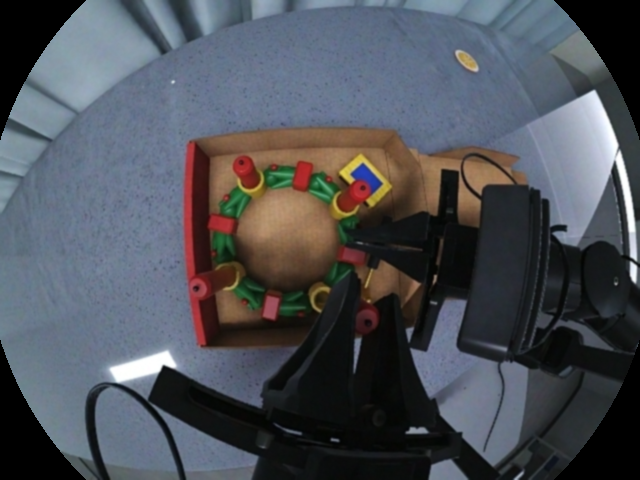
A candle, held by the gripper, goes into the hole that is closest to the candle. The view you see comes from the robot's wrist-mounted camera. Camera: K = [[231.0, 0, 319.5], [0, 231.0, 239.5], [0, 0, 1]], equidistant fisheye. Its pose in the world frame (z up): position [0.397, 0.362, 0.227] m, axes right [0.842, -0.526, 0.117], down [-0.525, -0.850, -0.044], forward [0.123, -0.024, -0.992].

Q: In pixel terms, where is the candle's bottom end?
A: (336, 293)
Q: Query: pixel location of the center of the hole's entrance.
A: (324, 299)
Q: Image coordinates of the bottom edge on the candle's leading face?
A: (336, 301)
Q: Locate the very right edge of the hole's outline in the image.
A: (334, 299)
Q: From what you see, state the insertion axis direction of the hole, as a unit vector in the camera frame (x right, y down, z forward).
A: [-0.12, 0.04, 0.99]
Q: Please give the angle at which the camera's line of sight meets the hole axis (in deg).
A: 15
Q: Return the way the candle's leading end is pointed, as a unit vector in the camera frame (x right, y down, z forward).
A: [-0.14, 0.04, 0.99]
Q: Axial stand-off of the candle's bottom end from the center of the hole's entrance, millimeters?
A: Hard to tell from nearly end-on: probably 15 to 36 mm. A side view would settle it.
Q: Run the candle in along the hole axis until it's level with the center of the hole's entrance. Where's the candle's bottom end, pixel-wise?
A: (331, 288)
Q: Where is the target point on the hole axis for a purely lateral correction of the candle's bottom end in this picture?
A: (328, 306)
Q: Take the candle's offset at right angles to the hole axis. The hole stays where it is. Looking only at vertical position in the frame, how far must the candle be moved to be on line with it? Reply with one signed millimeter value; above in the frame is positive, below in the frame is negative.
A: -10 mm
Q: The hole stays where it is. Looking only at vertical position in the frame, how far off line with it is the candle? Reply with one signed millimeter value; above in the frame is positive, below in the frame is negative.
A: +10 mm
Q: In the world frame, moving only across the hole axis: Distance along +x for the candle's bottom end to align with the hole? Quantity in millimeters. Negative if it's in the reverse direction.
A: -10
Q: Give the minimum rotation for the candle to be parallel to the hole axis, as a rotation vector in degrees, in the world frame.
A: [-1, -1, 0]
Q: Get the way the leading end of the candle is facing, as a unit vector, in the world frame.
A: [-0.01, 0.01, -1.00]
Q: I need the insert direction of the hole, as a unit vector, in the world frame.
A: [0.00, 0.00, -1.00]
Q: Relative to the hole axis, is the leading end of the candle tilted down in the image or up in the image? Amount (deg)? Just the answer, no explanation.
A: 0°
